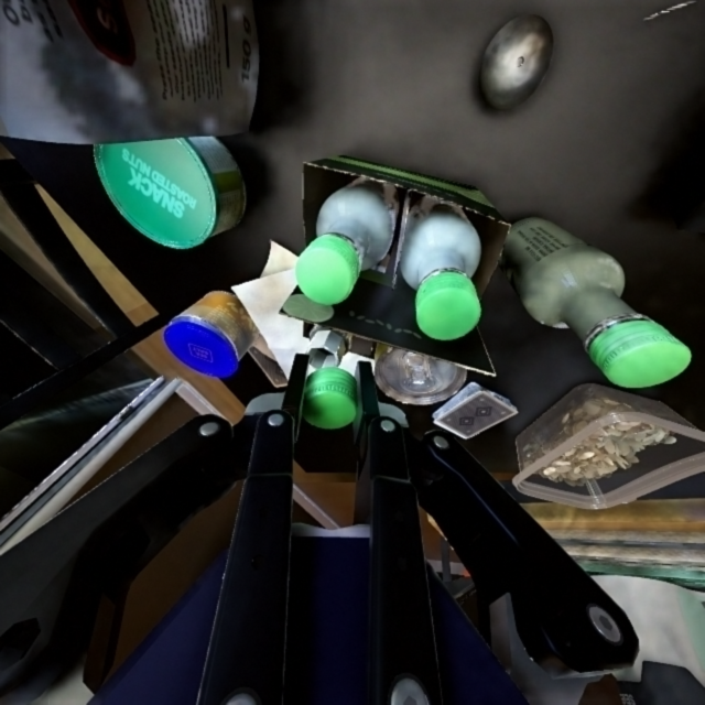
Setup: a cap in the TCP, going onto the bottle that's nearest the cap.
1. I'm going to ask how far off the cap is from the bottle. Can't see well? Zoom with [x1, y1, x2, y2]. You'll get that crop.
[280, 300, 420, 440]
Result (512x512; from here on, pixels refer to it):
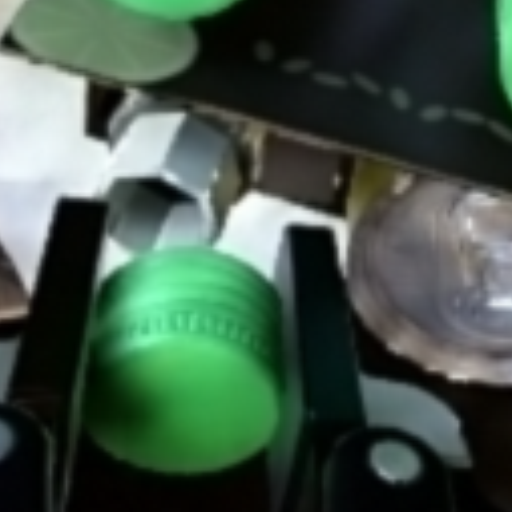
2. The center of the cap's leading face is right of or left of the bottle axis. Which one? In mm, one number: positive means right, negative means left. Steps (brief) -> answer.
Leading end at (188, 312), bottle at (153, 219)
Gap along the axis ≈ 16.7 mm
Pushed straight on, it lands at (217, 230)
Its miss has a component of 63.5 px right
Scale that way ≈ 6.79 px/mm
Offset = 63.5 / 6.79 = 9.4 mm
Answer: 9.4
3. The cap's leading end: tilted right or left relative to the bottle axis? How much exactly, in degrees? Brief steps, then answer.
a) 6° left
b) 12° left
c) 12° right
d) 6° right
Leading end at (188, 312)
10 mm back along its center line: (185, 369)
If it were straight, that would be at (167, 369)
The difference has a component of 16.1 px right
At about 7.99 px/mm, that's 16.1 / 7.99 = 2.0 mm
Its tail end leans asin(2.0 / 10) = 12° that way, so its leading end points left
Answer: b
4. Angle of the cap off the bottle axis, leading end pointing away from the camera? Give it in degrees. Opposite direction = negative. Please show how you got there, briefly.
Leading end at (188, 312)
10 mm back along its center line: (185, 369)
If it were straight, that would be at (167, 369)
The difference has a component of 5.6 px towards the camera
At about 4.98 px/mm, that's 5.6 / 4.98 = 1.1 mm
Its tail end leans asin(1.1 / 10) = 6° that way, so its leading end points away from the camera
Answer: 6
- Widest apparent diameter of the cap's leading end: 191 px
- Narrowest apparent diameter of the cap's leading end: 137 px
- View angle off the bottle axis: 45°
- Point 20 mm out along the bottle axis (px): (109, 316)
